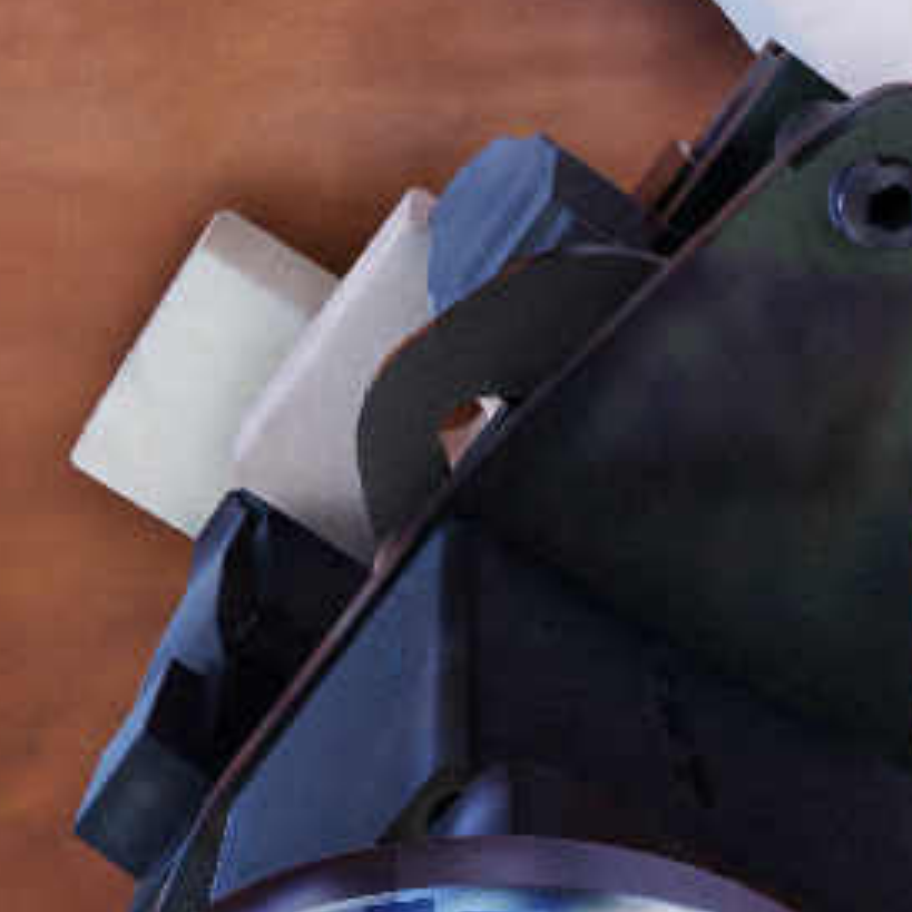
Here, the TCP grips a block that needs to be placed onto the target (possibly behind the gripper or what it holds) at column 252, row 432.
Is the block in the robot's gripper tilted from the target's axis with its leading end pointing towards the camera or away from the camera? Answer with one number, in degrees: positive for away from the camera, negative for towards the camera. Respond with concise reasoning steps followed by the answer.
If it were straight, the block would be seen about 22° from end-on
It's seen about 19° from end-on
Its back end leans 22 - 19 = 3° towards the camera, so its leading end points away from the camera
Answer: 3

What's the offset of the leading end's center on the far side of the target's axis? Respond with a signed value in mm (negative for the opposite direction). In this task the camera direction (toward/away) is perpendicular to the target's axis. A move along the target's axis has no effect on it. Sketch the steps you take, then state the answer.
Leading end at [444, 386], target at [252, 432]
Gap along the axis ≈ 2.2 mm
Pushed straight on, it lands at [445, 378]
Its miss has a component of 95.8 px towards the camera
Scale that way ≈ 8.84 px/mm
Offset = 95.8 / 8.84 = 10.8 mm
Answer: -10.8

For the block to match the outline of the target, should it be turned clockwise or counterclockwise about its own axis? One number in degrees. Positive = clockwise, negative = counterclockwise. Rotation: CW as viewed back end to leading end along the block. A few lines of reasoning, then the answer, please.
Across its leading end, its midline runs from [325, 304] to [561, 464]
Matched to the target, that would run from [321, 309] to [565, 459]
So it's rolled about 3° clockwise
Answer: -3

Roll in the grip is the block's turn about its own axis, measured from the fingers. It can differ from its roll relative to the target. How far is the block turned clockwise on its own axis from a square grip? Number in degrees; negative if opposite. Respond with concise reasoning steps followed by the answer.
Across its leading end, its midline runs from [325, 304] to [561, 464]
Square in the fingers, that would run from [323, 306] to [563, 462]
So it's rolled about 1° clockwise
Answer: 1
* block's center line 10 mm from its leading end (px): [444, 420]
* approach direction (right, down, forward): [-0.11, -0.22, 0.97]
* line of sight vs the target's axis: 25°
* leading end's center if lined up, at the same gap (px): [249, 441]
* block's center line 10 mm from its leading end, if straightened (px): [441, 425]
